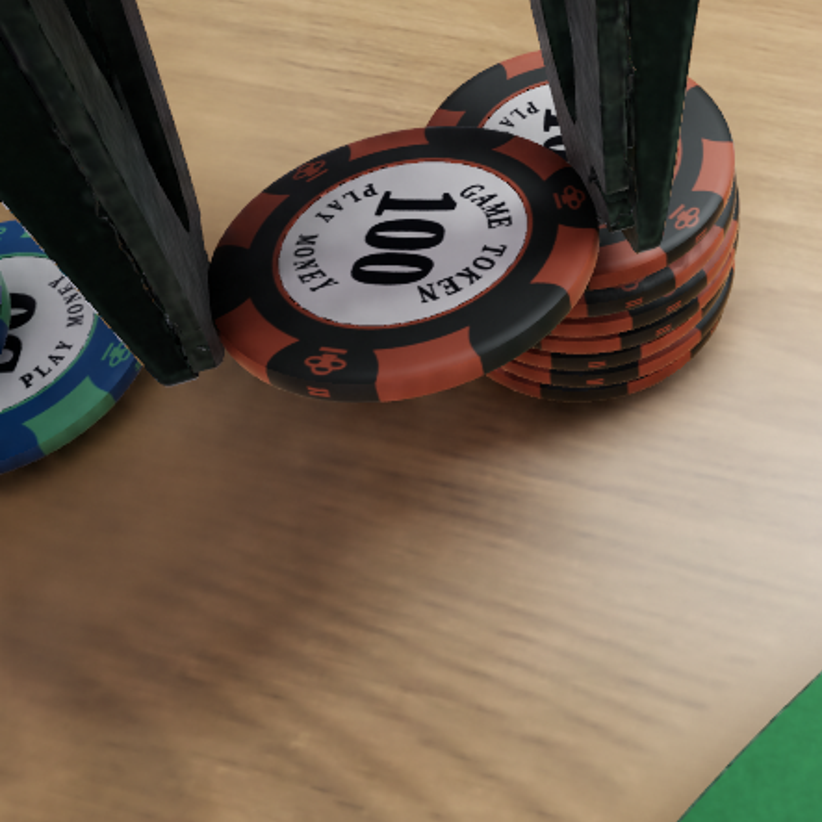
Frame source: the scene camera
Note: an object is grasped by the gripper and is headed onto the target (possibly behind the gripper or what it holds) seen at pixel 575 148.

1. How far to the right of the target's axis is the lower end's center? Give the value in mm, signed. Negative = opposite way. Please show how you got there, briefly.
Lower end at [410, 260], target at [575, 148]
Gap along the axis ≈ 9.5 mm
Pushed straight on, it lands at [423, 313]
Its miss has a component of 174.4 px left
Scale that way ≈ 8.65 px/mm
Offset = 174.4 / 8.65 = 20.2 mm
=> -20.2
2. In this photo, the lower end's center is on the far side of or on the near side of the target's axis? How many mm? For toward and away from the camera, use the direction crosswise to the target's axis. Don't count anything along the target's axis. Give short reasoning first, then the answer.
Lower end at [410, 260], target at [575, 148]
Gap along the axis ≈ 9.5 mm
Pushed straight on, it lands at [423, 313]
Its miss has a component of 138.8 px to the near side
Scale that way ≈ 6.47 px/mm
Offset = 138.8 / 6.47 = 21.5 mm
=> near side, 21.5 mm
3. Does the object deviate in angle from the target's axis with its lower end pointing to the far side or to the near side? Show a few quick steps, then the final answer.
Lower end at [410, 260]
10 mm back along its center line: [390, 185]
If it were straight, that would be at [394, 196]
The difference has a component of 12.8 px to the far side
At about 7.42 px/mm, that's 12.8 / 7.42 = 1.7 mm
Its top leans asin(1.7 / 10) = 10° that way, so its lower end points to the near side
=> near side
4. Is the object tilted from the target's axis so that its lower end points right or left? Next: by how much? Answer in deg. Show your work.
Lower end at [410, 260]
10 mm back along its center line: [390, 185]
If it were straight, that would be at [394, 196]
The difference has a component of 4.1 px left
At about 10.4 px/mm, that's 4.1 / 10.4 = 0.4 mm
Its top leans asin(0.4 / 10) = 2° that way, so its lower end points right
=> right, 2°
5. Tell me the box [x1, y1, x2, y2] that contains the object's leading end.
[214, 145, 599, 407]
